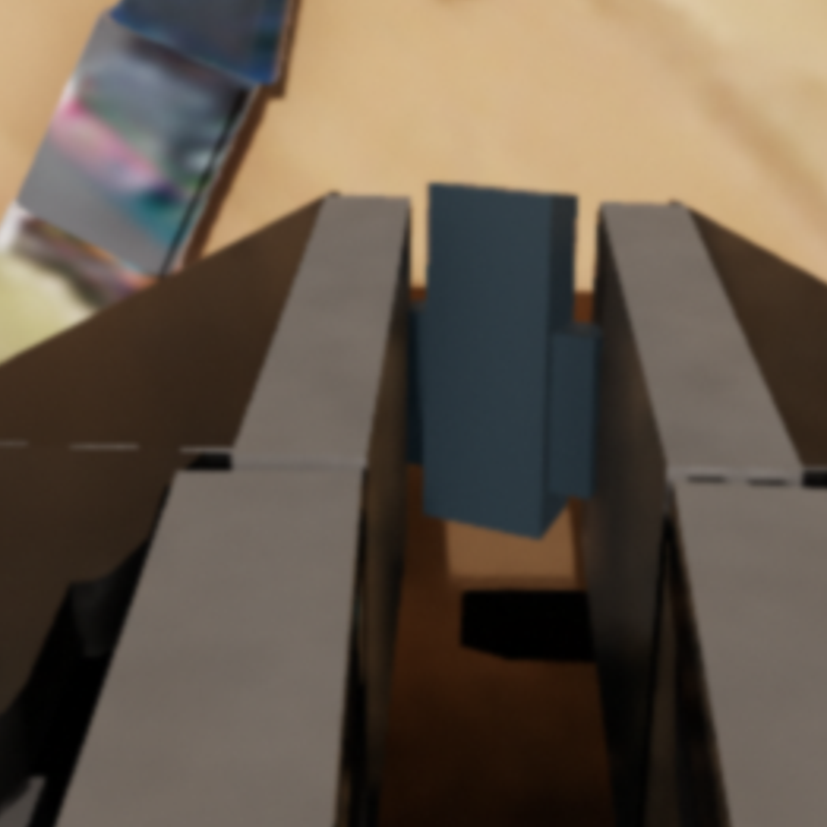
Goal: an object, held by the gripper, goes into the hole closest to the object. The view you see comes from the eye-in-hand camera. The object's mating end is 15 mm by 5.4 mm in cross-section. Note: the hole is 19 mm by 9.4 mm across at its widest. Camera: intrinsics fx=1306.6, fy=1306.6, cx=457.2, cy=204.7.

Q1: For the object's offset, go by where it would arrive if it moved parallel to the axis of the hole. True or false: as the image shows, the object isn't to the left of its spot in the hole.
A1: False
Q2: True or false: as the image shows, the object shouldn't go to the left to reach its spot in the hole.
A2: True
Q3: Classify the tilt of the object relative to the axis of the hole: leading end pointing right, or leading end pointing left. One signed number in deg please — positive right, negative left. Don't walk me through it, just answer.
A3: 0
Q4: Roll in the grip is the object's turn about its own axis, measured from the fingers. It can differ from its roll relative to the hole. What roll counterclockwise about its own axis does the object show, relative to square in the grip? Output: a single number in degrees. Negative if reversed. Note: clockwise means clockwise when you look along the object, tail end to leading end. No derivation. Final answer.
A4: -24
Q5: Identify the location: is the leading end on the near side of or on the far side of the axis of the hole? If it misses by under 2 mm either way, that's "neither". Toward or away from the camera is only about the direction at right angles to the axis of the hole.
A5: Near side
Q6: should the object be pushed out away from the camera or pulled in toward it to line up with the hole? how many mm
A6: pushed out away from the camera, 7 mm
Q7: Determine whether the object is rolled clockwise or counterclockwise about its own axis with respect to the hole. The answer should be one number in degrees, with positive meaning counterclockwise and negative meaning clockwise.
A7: -24
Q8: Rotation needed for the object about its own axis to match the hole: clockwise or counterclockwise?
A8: Counterclockwise
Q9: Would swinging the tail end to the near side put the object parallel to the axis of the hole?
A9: Yes
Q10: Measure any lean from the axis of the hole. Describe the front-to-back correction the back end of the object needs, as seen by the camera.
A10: Leaning toward the camera
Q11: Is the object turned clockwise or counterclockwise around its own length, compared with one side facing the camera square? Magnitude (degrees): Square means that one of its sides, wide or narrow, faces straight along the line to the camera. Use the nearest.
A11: 23° clockwise
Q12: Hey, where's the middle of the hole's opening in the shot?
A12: (580, 625)
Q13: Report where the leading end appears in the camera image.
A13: (495, 514)
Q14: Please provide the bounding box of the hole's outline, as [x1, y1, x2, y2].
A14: [459, 588, 705, 664]
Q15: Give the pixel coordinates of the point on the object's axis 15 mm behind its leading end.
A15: (501, 311)
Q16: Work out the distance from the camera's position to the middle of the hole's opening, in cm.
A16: 10.9 cm
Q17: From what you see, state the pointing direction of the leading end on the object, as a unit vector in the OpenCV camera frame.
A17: [-0.02, 0.98, 0.18]
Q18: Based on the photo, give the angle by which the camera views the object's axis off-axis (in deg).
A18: 66
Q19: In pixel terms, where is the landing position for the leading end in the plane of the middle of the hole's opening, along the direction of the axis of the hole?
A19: (491, 673)
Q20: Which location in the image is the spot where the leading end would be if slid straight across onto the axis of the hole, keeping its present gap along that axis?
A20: (587, 472)
